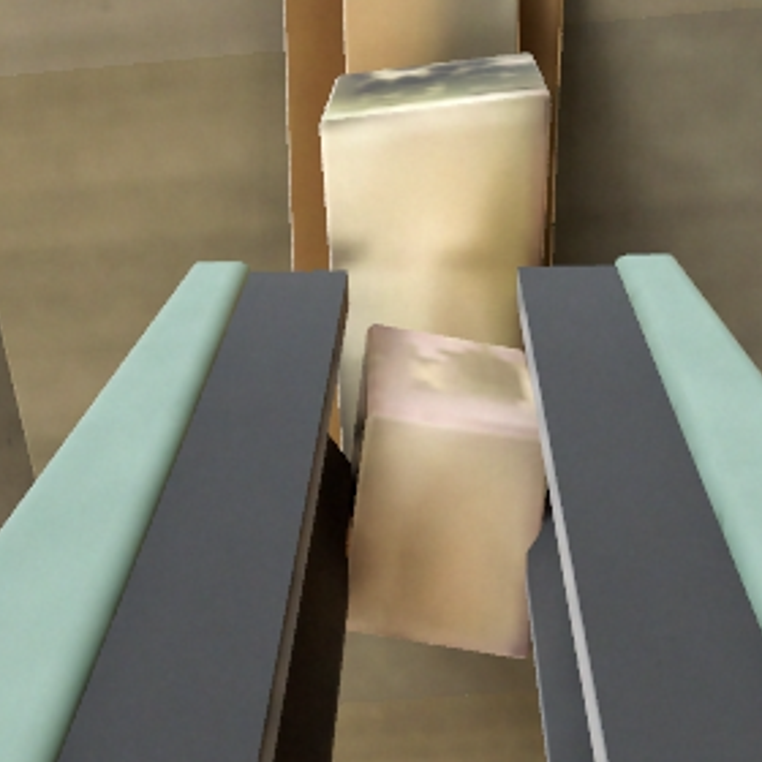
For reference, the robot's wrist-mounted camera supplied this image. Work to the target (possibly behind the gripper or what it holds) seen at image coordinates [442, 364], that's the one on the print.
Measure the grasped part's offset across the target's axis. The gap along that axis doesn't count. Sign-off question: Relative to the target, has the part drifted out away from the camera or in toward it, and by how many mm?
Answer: Out away from the camera, 5.5 mm
